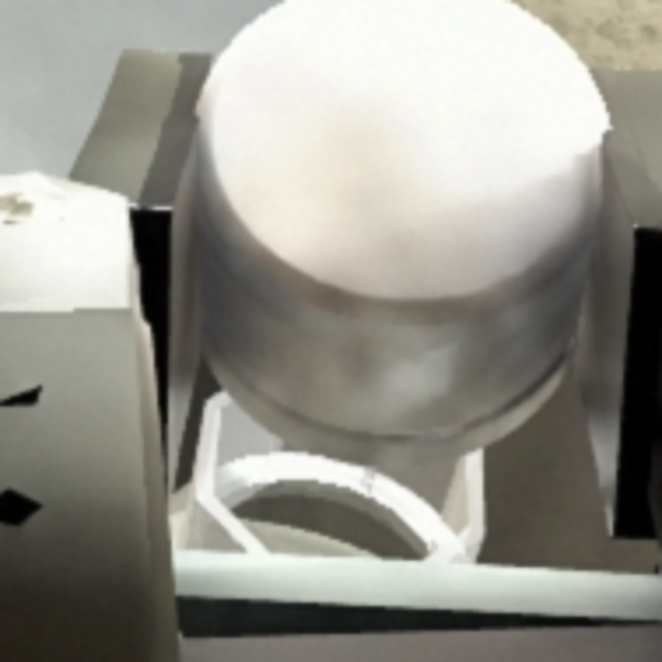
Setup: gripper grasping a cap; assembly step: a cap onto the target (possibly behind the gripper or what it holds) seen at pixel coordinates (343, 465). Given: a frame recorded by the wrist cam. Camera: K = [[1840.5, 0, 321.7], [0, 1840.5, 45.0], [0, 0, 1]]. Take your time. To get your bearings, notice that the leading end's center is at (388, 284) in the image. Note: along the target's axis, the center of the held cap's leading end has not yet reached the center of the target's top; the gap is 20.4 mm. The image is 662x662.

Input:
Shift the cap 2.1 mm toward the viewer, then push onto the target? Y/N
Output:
No. Swing the cap's tail end 4.6 degrees to the right and 16.3 degrees away from the viewer, pivoting on its leading end. Then make that move, and guide it straight on.
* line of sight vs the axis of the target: 39.1 degrees
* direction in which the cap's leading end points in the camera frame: [-0.02, 0.59, 0.81]
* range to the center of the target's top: 16.2 cm
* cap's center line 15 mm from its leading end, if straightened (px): (424, 146)
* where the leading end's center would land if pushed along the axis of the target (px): (345, 445)
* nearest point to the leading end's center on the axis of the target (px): (386, 303)
